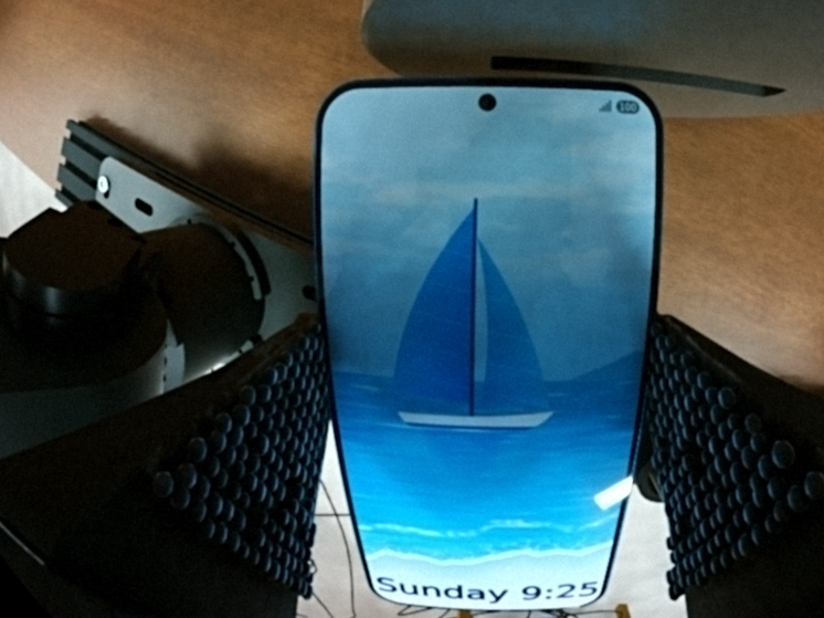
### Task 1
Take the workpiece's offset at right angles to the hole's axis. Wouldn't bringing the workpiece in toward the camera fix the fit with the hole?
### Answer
No

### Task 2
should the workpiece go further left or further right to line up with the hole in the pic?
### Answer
further right

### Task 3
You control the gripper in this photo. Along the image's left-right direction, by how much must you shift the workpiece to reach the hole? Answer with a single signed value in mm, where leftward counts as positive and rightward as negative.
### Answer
-36.6 mm

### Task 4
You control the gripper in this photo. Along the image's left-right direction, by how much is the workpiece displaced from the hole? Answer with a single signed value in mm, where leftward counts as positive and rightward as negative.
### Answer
+36.6 mm
